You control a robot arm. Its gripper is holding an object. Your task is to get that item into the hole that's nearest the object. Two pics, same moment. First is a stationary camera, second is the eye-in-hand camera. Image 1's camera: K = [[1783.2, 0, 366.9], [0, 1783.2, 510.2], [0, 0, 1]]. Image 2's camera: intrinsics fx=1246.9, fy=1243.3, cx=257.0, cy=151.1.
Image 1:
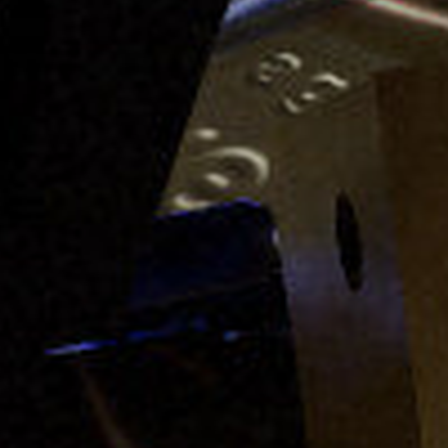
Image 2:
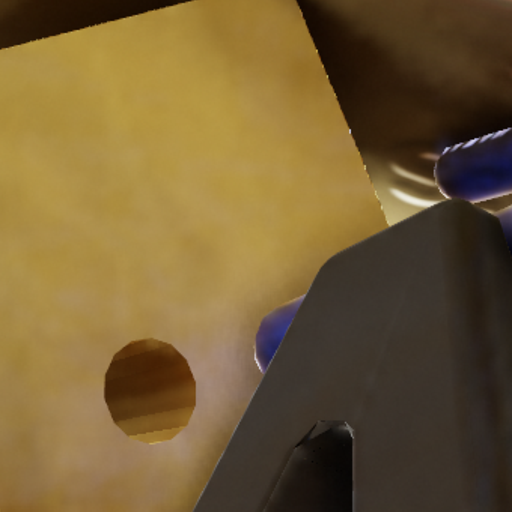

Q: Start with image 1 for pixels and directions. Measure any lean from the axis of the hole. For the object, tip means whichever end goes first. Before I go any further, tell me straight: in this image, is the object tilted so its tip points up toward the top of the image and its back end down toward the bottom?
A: Yes
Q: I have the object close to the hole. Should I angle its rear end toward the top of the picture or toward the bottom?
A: Top
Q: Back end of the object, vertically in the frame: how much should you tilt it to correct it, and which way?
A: 4.0°, up
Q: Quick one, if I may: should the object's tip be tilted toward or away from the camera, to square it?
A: Away
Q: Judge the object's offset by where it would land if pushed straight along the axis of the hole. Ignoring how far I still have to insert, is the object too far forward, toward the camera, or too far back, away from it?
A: It's too far back.
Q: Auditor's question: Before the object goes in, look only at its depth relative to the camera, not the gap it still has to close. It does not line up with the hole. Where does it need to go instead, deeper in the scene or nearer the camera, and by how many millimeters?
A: Nearer the camera, 10 mm
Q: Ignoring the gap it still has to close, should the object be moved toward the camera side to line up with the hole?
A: Yes
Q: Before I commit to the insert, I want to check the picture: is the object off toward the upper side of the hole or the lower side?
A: It's off toward the upper side in the picture.
